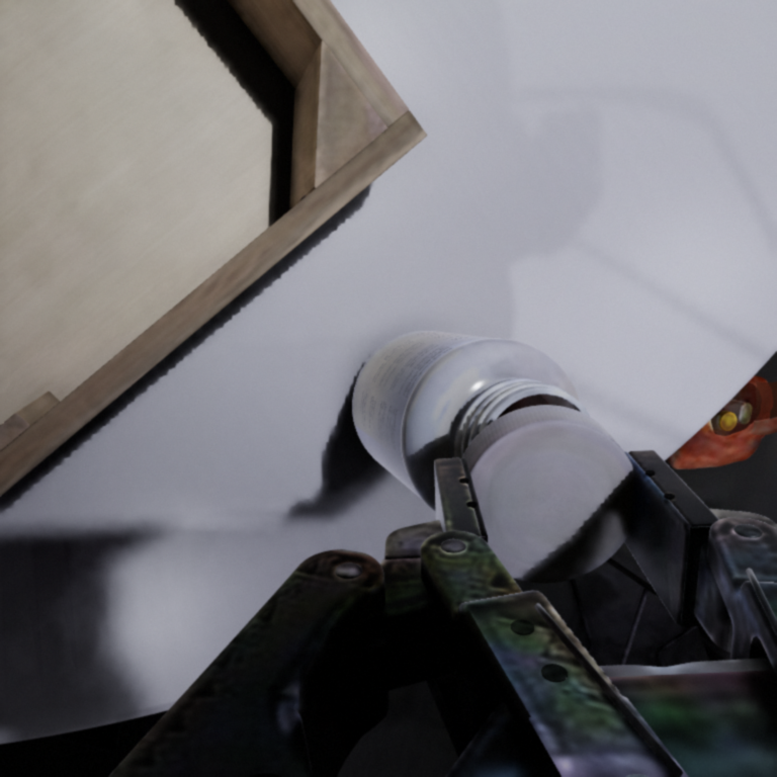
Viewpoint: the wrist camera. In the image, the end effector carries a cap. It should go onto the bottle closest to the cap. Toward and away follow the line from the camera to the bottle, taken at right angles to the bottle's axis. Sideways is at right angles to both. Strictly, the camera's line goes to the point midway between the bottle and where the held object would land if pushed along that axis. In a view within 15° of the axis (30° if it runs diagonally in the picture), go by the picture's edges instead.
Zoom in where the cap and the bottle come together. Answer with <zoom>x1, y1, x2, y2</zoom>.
<zoom>380, 340, 670, 630</zoom>
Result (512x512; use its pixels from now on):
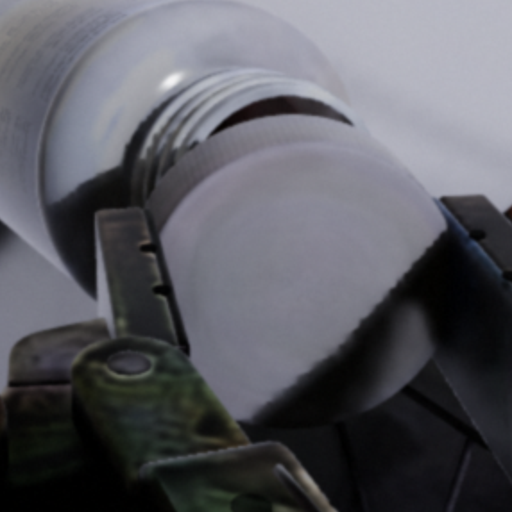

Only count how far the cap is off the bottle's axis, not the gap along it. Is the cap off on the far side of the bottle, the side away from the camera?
No

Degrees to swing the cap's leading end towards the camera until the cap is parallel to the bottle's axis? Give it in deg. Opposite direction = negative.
9

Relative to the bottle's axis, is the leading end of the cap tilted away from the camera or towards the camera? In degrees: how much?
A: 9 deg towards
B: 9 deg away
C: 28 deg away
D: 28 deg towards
B

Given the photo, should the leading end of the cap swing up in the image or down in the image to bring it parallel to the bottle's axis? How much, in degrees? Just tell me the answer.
Down, 15 deg

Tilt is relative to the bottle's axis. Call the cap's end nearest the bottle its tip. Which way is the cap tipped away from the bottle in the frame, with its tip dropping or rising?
rising

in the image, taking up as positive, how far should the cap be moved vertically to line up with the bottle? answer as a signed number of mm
+7 mm

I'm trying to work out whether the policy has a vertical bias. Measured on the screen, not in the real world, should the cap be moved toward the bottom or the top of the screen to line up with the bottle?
Top

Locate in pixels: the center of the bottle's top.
(281, 202)

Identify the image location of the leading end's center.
(282, 256)

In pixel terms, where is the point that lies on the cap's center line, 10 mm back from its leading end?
(299, 289)

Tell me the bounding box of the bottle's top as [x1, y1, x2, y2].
[172, 84, 385, 317]

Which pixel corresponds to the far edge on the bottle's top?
(375, 247)

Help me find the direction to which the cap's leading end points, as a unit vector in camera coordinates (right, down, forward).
[-0.02, -0.29, 0.96]

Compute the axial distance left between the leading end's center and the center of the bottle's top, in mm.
13 mm

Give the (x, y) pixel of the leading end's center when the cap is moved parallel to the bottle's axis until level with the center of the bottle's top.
(237, 233)

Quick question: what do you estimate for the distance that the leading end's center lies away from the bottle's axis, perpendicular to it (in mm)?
8 mm
